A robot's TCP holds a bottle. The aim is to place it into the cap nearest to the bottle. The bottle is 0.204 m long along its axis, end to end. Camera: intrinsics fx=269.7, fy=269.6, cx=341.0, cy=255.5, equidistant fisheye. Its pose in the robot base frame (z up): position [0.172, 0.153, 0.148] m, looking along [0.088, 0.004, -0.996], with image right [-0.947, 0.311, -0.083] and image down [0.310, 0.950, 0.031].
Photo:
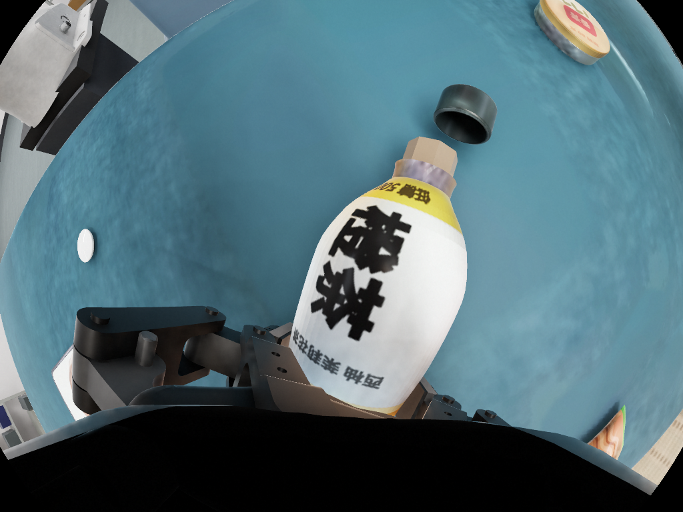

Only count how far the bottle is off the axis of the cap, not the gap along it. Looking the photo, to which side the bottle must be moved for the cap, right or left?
Right

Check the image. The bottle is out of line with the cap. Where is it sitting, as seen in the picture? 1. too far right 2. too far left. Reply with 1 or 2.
2

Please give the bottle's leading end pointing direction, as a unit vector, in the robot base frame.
[-0.63, -0.78, -0.01]

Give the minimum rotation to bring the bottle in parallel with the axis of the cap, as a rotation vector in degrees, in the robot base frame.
[0, 0, -3]

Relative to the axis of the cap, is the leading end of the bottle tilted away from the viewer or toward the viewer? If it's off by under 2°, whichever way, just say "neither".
neither

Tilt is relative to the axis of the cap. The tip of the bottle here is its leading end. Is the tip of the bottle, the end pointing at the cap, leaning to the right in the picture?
No

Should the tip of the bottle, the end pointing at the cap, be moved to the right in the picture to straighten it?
Yes

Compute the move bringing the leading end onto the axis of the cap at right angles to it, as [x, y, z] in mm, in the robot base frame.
[-6.4, 5.7, 1.4]
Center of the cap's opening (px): (461, 128)
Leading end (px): (433, 150)
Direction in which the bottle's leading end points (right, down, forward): [0.36, -0.93, -0.05]
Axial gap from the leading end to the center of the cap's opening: 17.4 mm
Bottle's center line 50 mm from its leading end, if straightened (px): (393, 249)
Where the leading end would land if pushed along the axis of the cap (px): (444, 121)
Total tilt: 3°
